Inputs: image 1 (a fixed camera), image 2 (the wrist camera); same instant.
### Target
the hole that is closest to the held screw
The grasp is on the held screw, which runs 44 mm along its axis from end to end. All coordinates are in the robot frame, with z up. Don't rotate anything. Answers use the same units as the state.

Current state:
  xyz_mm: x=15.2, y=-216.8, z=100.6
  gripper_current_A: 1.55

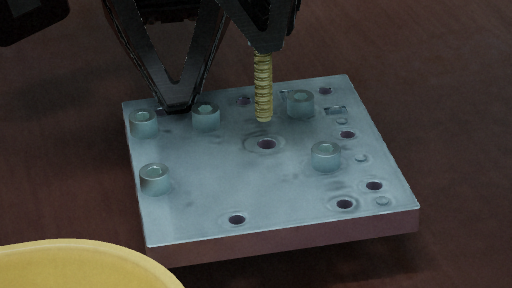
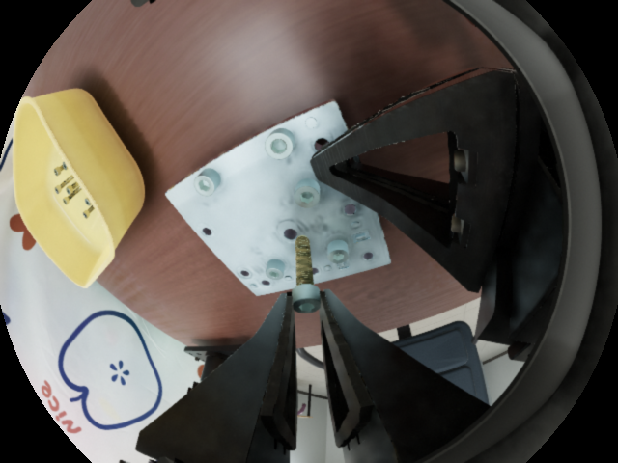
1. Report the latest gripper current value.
1.55 A
